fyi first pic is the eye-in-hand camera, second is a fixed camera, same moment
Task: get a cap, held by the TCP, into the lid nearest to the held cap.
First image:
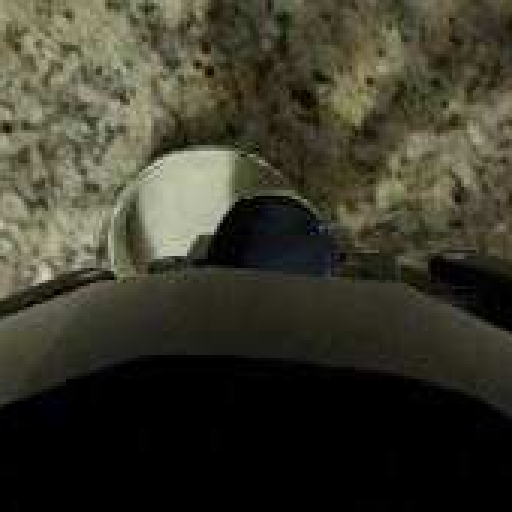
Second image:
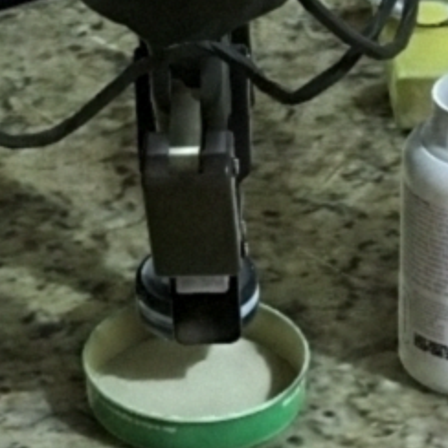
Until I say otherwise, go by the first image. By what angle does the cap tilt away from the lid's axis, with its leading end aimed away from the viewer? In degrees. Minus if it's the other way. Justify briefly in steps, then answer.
Leading end at (272, 244)
10 mm back along its center line: (271, 252)
If it were straight, that would be at (273, 252)
The difference has a component of 0.4 px toward the viewer
At about 2.87 px/mm, that's 0.4 / 2.87 = 0.1 mm
Its back end leans asin(0.1 / 10) = 1° that way, so its leading end points away from the viewer
So: 1
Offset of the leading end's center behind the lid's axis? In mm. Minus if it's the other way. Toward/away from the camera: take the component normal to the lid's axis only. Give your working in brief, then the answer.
The first image: leading end at (272, 244), lid at (210, 246)
The second image: leading end at (198, 307), lid at (195, 354)
Let g be the gap along the axis, d the offset away from the first image's camera, and s the offset to the right in the first image
s ≈ 22.1 mm
In the first image it looks -6.2 mm out along the axis: 0.3 g + 0.93 d - 0.21 s = -6.2
In the second image it looks 15.6 mm out along the axis: 0.82 g - 0.1 d + 0.56 s = 15.6
Solving: g = 3.6 mm, d = -2.8 mm
So: -2.8
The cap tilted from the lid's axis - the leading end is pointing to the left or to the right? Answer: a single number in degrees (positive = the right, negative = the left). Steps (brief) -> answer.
Leading end at (272, 244)
10 mm back along its center line: (271, 252)
If it were straight, that would be at (273, 252)
The difference has a component of 2.2 px to the left
At about 2.97 px/mm, that's 2.2 / 2.97 = 0.7 mm
Its back end leans asin(0.7 / 10) = 4° that way, so its leading end points to the right
So: 4
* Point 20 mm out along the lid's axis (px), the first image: (205, 264)
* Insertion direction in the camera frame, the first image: [-0.02, -0.16, 0.99]
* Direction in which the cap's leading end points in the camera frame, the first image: [0.05, -0.14, 0.99]
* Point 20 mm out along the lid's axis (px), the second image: (194, 303)
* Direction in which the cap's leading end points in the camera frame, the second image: [-0.01, 0.78, 0.63]
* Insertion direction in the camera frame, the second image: [-0.03, 0.82, 0.57]
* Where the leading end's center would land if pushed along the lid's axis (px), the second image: (198, 316)
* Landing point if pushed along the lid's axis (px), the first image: (271, 241)
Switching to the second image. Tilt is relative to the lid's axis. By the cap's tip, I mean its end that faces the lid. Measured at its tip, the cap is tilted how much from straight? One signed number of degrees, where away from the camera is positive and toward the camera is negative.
+4°
